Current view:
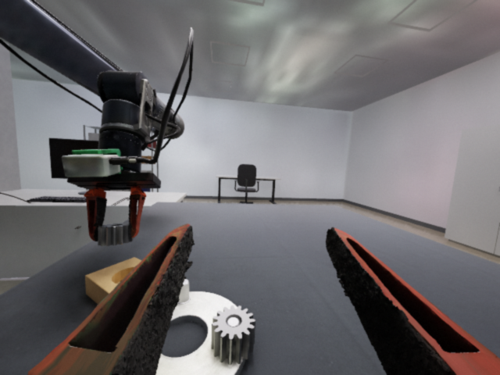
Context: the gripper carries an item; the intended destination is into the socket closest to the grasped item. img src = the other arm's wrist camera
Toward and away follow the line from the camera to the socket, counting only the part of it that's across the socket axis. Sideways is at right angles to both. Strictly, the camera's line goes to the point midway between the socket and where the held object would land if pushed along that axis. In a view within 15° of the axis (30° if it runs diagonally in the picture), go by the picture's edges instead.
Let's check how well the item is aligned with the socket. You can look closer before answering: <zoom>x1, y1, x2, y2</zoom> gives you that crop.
<zoom>80, 200, 180, 300</zoom>
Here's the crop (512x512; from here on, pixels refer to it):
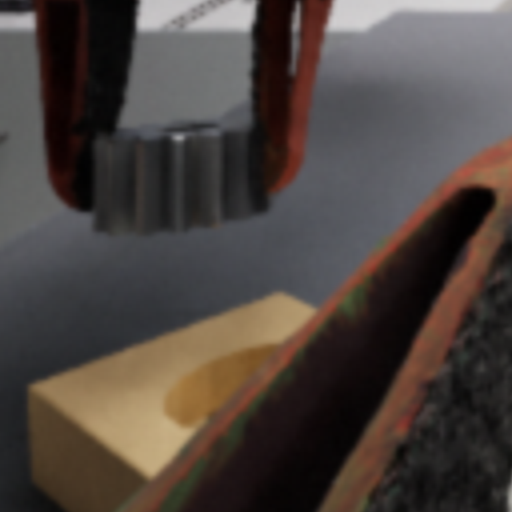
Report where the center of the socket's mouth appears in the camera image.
[260, 382]
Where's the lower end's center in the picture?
[187, 217]
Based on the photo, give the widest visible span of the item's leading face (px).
181 px
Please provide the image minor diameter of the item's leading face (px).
28 px
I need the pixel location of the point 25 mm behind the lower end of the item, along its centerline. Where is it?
[187, 129]
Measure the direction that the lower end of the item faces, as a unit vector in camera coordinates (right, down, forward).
[0.02, 1.00, -0.03]
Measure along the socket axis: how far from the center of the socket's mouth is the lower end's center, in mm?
38 mm
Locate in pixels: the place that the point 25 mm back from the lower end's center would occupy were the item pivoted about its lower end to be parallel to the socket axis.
[184, 132]
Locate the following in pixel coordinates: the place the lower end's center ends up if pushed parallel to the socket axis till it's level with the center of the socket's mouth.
[190, 343]
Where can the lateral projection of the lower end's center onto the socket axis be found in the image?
[256, 248]
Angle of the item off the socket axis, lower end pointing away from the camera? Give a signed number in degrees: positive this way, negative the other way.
-9
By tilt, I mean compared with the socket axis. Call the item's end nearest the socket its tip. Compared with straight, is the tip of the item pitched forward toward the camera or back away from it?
The tip is pitched forward toward the camera.
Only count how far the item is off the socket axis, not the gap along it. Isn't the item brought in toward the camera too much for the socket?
No
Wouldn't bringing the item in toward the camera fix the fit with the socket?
Yes
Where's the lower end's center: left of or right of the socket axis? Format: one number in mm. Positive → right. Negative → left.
-16
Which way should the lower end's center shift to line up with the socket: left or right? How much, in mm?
Right, 16 mm
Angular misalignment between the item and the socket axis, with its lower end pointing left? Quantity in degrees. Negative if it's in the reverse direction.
2
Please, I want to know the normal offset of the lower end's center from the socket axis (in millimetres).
36 mm
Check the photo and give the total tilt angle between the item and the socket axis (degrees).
9 deg
